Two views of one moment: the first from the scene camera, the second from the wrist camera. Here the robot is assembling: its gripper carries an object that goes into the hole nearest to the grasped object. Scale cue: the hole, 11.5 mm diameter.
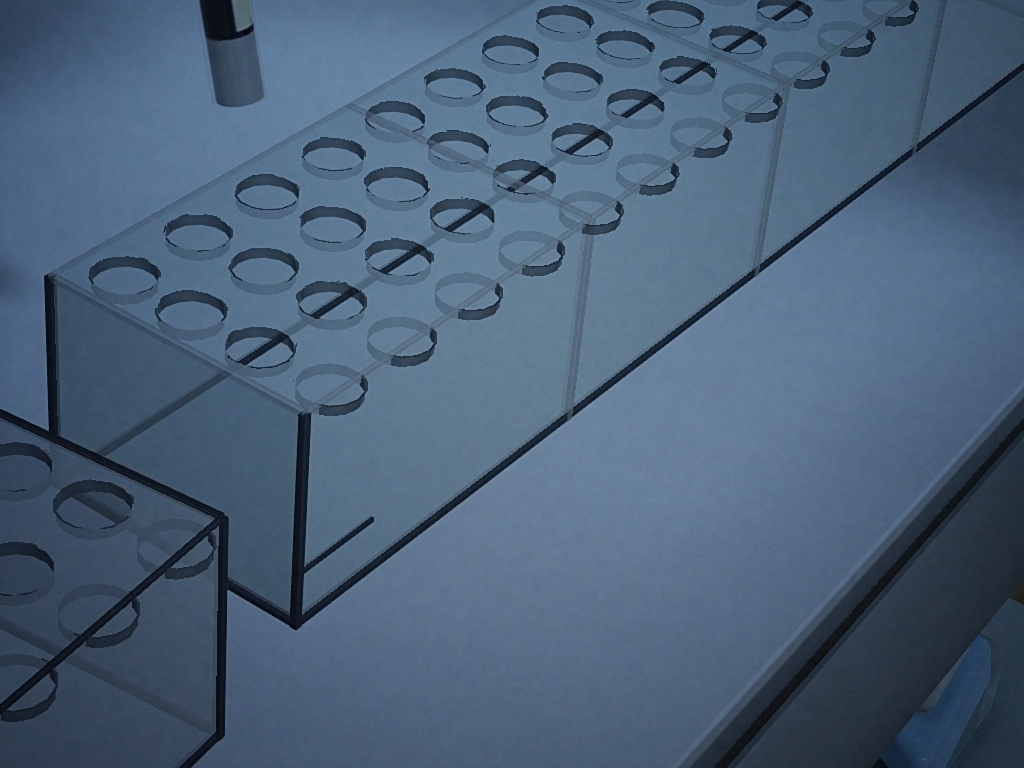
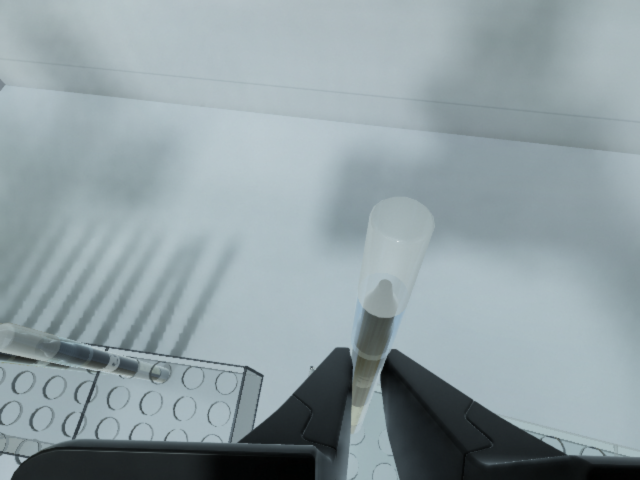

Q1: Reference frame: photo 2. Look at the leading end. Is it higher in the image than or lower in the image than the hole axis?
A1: higher
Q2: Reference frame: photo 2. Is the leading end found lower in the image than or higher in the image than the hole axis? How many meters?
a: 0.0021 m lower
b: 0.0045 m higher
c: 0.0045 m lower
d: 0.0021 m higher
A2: b
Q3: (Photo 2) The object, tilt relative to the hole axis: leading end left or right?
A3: left
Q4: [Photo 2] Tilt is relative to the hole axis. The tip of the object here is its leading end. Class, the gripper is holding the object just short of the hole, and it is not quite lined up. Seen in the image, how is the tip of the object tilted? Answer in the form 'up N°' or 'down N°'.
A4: down 12.3°
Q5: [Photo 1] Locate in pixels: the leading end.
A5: [240, 97]
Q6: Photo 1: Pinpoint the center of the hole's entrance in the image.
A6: [263, 266]
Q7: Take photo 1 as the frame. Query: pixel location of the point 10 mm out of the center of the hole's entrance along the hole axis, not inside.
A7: [264, 219]
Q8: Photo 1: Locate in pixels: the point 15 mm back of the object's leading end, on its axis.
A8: [226, 13]
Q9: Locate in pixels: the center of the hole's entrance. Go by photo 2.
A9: [353, 431]
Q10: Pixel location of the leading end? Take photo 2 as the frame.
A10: [350, 421]
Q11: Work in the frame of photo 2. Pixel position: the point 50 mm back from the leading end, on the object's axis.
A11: [360, 385]
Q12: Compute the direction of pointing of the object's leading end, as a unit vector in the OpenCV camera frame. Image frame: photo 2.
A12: [0.01, 0.61, 0.79]
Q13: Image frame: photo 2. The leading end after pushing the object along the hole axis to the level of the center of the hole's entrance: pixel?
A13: [350, 421]
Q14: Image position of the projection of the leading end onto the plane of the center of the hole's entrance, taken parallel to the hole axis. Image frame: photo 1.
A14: [238, 262]
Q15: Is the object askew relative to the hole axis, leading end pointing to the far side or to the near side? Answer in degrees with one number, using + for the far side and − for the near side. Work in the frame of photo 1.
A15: -9.0
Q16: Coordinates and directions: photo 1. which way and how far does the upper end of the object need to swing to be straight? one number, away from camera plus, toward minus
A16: -9.0°
